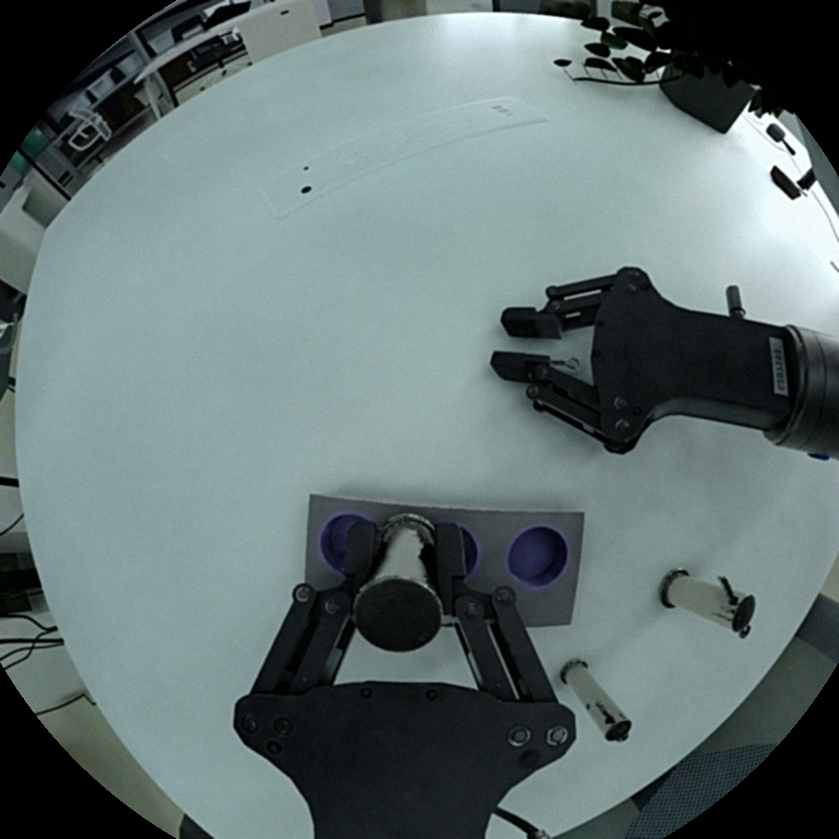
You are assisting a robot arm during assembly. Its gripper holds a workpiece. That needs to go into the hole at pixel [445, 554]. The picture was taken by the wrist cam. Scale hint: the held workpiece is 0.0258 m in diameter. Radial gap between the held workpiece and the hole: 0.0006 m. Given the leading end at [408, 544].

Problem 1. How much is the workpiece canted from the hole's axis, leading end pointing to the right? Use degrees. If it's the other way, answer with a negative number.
-2.5

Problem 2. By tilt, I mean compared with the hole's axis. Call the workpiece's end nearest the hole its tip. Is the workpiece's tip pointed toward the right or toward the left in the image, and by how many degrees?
Toward the left, 2.5°

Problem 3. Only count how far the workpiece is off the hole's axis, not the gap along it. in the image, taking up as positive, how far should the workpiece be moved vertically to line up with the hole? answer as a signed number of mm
-5.5 mm

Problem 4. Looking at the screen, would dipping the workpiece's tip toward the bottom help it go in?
Yes

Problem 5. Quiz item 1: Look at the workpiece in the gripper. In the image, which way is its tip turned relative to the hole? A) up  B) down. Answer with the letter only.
A

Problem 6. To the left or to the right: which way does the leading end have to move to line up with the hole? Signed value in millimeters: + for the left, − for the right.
-14.7

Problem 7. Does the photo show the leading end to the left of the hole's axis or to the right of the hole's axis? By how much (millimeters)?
14.7 mm left
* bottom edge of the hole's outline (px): [444, 584]
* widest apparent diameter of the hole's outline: 65 px
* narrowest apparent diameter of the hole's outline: 61 px
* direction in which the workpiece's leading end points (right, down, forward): [0.01, 0.12, 0.99]

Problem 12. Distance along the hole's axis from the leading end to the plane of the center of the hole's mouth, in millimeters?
Unclear when looking along the axis: probably 0 to 8 mm. A side view would settle it.
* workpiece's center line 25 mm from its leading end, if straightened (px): [402, 558]
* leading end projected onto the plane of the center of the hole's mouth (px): [409, 541]
